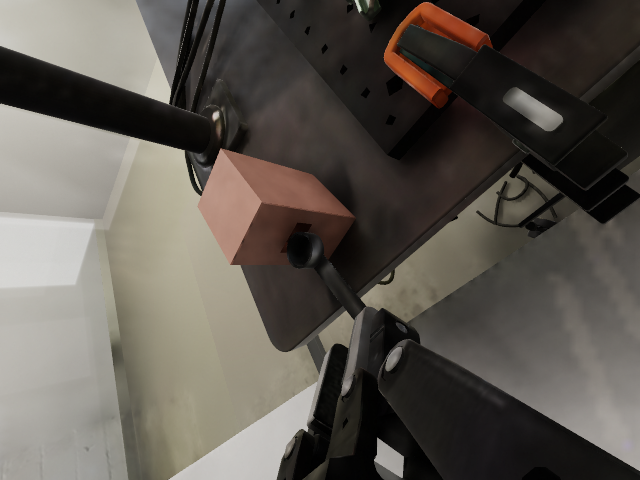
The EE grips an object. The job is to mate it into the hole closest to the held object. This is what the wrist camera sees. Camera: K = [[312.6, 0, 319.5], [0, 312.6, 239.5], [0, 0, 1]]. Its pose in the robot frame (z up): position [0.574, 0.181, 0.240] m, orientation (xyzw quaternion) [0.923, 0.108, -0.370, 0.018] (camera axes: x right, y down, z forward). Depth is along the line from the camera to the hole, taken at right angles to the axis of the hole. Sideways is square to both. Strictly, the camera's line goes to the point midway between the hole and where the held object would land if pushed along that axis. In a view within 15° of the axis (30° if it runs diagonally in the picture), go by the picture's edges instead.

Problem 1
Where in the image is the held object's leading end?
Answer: [295, 238]

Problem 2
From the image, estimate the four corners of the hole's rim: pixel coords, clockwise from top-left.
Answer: [297, 222], [312, 224], [294, 252], [280, 252]

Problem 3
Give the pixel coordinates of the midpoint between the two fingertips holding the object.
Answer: [370, 343]

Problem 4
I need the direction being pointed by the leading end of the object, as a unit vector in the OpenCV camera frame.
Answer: [-0.55, -0.63, 0.56]

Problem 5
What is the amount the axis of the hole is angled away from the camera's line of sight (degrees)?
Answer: 54°

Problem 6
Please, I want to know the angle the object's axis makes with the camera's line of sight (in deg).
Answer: 53°

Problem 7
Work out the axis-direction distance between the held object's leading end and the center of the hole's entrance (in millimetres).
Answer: 1.3 mm

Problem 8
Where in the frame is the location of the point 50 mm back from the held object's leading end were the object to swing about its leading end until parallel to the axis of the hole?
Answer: [352, 311]

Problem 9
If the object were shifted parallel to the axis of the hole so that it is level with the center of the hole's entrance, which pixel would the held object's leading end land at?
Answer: [294, 237]

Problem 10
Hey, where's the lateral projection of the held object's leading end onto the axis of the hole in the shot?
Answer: [297, 240]

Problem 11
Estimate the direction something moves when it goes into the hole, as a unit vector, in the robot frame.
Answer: [-0.89, 0.46, 0.00]

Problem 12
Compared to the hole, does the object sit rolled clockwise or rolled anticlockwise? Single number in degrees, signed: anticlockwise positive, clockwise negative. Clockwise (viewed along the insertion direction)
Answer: -3

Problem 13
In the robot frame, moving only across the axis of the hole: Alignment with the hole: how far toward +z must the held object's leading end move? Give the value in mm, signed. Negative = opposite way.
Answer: -1.6

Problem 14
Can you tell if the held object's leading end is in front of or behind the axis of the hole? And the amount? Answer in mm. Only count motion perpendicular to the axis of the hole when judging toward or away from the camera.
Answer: In front, 1.8 mm

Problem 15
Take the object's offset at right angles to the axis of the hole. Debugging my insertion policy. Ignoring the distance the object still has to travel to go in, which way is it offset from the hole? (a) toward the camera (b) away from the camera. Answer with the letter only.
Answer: a

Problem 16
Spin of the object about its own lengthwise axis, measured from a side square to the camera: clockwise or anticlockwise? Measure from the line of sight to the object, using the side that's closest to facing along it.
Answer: Anticlockwise

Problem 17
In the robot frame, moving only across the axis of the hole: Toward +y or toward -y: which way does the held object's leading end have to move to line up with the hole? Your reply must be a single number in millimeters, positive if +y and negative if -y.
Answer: -0.6

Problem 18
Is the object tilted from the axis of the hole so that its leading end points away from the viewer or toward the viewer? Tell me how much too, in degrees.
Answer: 0°

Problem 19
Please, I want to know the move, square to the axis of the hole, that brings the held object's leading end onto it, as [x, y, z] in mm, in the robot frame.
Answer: [-0.3, -0.6, -1.6]

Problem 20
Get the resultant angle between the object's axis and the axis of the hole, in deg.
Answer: 1°
